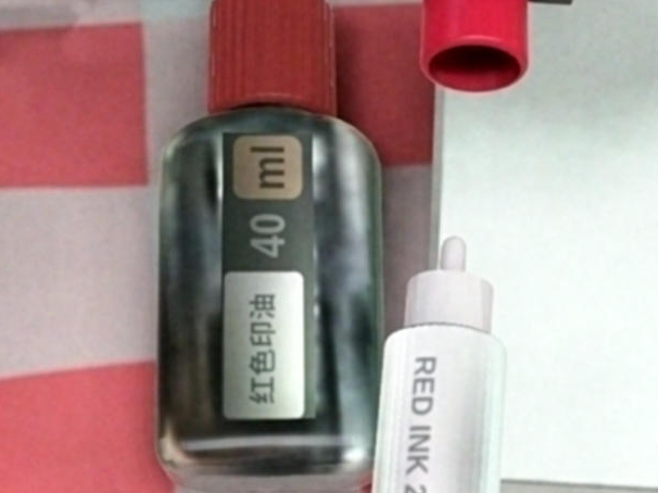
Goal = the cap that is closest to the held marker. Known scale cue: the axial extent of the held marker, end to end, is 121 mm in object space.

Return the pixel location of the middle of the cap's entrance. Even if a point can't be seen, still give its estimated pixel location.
x=474, y=68
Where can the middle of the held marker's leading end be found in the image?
x=454, y=237
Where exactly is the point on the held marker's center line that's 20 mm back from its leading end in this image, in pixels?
x=443, y=389
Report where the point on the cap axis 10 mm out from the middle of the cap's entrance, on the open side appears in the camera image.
x=473, y=140
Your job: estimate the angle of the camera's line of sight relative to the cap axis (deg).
61
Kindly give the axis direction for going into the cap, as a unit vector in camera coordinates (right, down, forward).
[0.00, -0.97, 0.23]
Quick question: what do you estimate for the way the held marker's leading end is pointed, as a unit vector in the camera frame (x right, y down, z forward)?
[0.05, -0.95, 0.30]
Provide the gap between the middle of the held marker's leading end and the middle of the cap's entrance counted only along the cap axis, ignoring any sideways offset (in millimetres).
24.5
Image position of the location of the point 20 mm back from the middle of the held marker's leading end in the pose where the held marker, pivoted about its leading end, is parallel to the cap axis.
x=452, y=393
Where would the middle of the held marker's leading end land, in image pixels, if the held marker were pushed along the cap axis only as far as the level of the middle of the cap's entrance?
x=457, y=56
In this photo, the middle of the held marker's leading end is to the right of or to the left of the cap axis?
Left
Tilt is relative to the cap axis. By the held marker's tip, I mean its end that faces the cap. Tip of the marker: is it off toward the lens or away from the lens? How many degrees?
Away from the lens, 4°
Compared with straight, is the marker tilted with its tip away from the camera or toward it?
It's tilted with its tip away from the camera.
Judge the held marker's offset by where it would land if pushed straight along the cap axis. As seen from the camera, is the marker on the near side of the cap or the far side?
near
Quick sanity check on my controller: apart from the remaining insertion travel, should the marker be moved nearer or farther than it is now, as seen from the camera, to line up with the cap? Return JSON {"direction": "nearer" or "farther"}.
{"direction": "farther"}
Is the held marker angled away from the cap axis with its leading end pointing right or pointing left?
Right
